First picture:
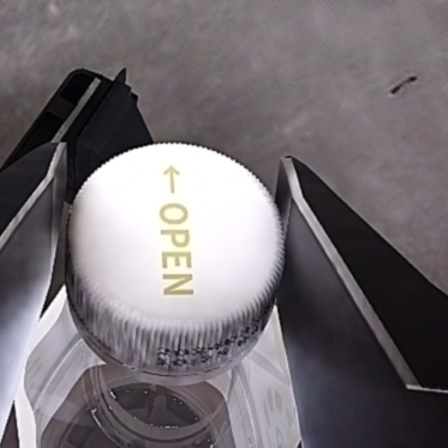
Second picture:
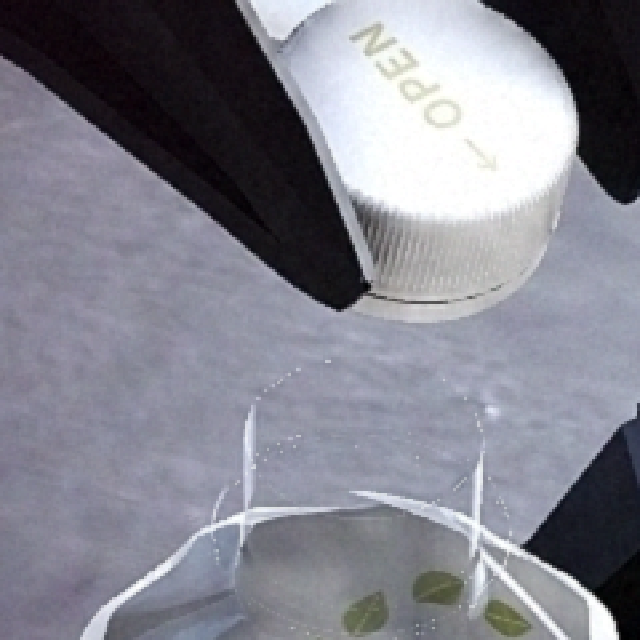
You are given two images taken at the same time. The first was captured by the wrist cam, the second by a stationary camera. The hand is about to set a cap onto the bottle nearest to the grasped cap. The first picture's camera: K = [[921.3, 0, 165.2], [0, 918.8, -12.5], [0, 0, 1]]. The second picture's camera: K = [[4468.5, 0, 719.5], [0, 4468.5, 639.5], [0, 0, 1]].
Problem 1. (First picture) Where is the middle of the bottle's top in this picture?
[169, 350]
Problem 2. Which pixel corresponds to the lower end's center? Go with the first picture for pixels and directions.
[169, 285]
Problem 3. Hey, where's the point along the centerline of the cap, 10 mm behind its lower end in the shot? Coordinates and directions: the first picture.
[174, 247]
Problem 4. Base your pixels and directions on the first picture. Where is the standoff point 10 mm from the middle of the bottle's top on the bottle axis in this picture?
[173, 337]
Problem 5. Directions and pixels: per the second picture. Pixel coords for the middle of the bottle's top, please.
[364, 435]
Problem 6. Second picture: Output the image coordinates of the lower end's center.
[400, 200]
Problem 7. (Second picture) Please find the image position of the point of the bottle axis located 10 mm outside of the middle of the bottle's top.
[366, 362]
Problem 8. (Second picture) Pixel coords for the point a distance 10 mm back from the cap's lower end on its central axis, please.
[417, 135]
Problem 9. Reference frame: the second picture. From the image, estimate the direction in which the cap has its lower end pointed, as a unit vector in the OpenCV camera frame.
[-0.22, 0.54, 0.81]
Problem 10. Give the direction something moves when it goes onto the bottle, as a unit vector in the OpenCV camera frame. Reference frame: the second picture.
[-0.08, 0.70, 0.71]
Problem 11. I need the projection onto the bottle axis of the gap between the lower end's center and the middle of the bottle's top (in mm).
31.9
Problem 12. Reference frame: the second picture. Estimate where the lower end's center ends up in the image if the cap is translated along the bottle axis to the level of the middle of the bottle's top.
[391, 440]
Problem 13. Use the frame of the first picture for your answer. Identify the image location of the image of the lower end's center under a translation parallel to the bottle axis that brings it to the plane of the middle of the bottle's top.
[159, 337]
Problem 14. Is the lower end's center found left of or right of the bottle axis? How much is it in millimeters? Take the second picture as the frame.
2.8 mm right
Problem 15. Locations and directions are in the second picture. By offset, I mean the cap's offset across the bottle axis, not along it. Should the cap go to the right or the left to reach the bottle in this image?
The left
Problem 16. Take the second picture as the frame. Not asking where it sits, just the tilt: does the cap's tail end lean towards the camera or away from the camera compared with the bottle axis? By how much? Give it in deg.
11° towards
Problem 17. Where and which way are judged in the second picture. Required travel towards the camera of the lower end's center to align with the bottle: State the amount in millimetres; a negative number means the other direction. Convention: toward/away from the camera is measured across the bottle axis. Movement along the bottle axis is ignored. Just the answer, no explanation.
-0.6
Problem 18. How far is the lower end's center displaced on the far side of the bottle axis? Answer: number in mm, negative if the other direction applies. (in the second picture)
-0.6
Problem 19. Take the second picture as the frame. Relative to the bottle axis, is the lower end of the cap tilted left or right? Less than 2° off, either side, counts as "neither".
left
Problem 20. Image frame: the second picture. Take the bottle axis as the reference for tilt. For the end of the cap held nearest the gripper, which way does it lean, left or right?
right
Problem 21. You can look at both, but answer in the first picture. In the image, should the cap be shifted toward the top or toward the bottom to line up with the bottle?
Toward the bottom
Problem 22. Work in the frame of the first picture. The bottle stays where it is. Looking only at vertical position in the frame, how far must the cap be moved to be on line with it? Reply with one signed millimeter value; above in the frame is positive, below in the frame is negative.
-2.2 mm
